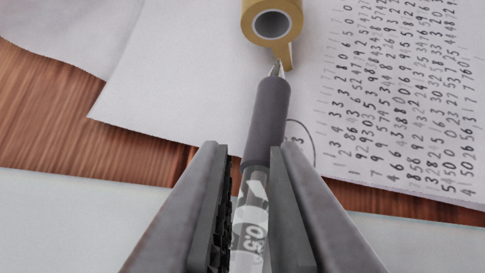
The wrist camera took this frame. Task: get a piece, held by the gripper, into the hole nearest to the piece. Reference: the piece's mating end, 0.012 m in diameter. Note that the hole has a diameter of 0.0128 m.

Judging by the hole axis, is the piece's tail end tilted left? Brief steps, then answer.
Leading end at (279, 58)
50 mm back along its center line: (260, 165)
If it were straight, that would be at (282, 182)
The difference has a component of 20.9 px left
At about 3.24 px/mm, that's 20.9 / 3.24 = 6.5 mm
Its tail end leans asin(6.5 / 50) = 7° that way, so its leading end points right
So: yes
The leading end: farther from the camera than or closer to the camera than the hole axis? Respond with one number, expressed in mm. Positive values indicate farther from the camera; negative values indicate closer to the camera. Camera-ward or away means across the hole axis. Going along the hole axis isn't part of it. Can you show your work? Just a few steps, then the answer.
Leading end at (279, 58), hole at (271, 25)
Gap along the axis ≈ 9.6 mm
Pushed straight in, it lands at (279, 38)
Its miss has a component of 13.8 px farther from the camera
Scale that way ≈ 2.0 px/mm
Offset = 13.8 / 2.0 = 6.9 mm
So: +6.9
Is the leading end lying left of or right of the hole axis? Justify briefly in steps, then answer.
Leading end at (279, 58), hole at (271, 25)
Gap along the axis ≈ 9.6 mm
Pushed straight in, it lands at (279, 38)
Its miss has a component of 6.9 px right
Scale that way ≈ 2.67 px/mm
Offset = 6.9 / 2.67 = 2.6 mm
So: right
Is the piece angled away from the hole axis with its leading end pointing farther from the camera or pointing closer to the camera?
farther
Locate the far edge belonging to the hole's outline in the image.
(272, 38)
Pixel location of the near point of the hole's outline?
(271, 11)
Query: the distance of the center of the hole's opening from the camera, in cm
14.1 cm
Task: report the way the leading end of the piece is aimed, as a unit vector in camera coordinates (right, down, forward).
[0.17, -0.82, 0.55]
